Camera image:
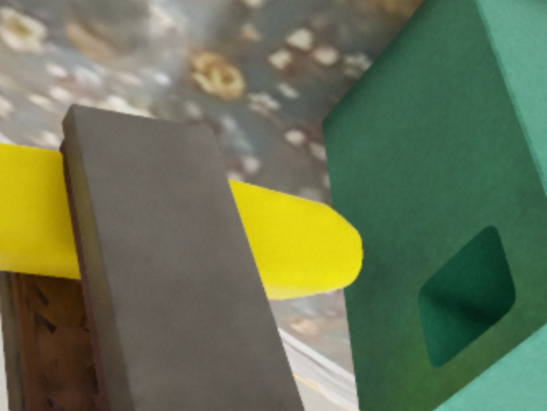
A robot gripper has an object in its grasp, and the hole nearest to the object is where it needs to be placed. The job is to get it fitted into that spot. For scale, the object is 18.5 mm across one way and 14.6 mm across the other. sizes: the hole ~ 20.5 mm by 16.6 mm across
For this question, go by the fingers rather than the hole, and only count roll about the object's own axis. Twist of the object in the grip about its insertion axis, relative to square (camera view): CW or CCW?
CW

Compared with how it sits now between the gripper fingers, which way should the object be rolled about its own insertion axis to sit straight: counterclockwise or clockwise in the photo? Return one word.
counterclockwise

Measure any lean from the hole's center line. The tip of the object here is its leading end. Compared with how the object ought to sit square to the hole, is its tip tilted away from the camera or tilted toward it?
Away from the camera

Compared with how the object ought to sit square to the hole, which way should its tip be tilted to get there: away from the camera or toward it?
Toward it

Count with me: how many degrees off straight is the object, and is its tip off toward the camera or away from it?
10 degrees, away from the camera.

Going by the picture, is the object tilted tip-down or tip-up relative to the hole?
tip-up

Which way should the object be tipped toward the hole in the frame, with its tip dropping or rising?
dropping

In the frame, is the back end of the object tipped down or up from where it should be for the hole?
down

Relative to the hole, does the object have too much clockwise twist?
Yes.

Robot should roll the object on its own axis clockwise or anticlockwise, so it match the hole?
anticlockwise

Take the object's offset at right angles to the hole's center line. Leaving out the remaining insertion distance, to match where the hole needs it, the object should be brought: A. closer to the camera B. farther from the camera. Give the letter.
A

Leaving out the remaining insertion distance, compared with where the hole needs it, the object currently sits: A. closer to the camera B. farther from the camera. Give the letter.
B
